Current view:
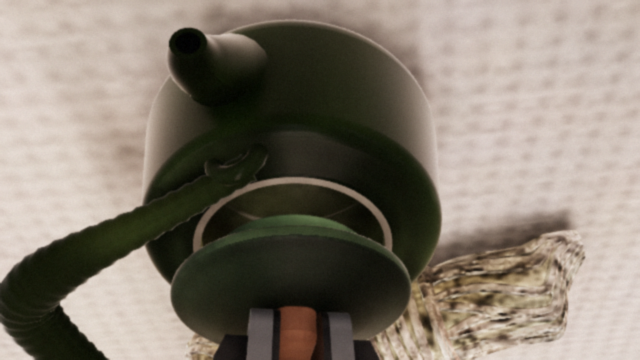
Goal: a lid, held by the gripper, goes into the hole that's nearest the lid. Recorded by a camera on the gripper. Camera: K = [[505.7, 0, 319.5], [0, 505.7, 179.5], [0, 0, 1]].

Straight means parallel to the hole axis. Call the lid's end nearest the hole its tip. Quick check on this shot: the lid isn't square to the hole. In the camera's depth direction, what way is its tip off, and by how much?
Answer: Toward the camera, 7°

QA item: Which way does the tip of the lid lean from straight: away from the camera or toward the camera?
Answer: The tip leans 7° toward the camera.

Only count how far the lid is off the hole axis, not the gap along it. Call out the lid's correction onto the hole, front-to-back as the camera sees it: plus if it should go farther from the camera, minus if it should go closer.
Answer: +2.8 mm

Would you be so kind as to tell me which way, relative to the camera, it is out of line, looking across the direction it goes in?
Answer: Toward the camera

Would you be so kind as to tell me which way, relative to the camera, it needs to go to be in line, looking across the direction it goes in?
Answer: Away from the camera
